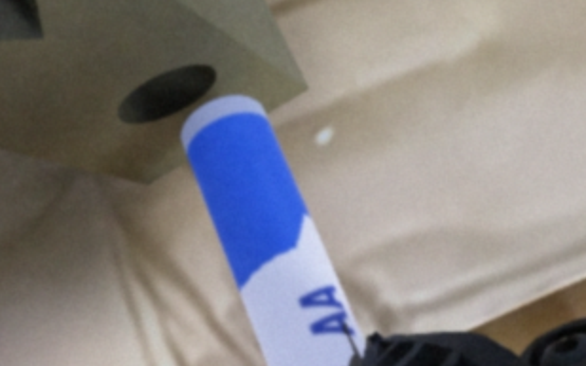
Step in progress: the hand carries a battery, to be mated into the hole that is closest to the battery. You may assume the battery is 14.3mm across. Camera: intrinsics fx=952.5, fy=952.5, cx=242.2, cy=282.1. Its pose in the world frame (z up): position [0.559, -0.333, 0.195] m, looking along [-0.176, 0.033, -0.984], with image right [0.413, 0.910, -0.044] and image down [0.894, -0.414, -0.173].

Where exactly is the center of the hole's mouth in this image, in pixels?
(167, 95)

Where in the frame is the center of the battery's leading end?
(220, 121)

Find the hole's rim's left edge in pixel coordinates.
(118, 118)

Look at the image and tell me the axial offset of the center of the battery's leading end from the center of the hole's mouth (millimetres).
8 mm

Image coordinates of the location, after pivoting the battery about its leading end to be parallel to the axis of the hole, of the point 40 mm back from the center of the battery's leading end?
(325, 341)

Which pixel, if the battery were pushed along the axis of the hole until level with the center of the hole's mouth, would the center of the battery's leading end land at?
(201, 79)

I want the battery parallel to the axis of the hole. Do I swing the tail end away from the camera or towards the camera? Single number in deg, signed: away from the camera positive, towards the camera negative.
15

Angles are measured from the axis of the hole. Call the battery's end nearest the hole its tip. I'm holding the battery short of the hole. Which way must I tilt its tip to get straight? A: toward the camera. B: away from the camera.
A

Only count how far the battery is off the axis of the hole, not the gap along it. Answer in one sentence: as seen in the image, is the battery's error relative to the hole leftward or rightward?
Its error is rightward.

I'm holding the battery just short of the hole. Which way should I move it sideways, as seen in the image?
Left.

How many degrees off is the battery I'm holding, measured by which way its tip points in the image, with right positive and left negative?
3°

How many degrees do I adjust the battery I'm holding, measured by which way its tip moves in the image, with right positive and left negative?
-3°

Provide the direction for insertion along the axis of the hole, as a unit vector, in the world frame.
[-1.00, 0.00, 0.00]

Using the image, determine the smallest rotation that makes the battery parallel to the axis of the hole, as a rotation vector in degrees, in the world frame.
[0, 15, 4]

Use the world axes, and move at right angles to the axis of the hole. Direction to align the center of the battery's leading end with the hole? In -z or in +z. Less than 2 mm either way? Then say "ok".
ok
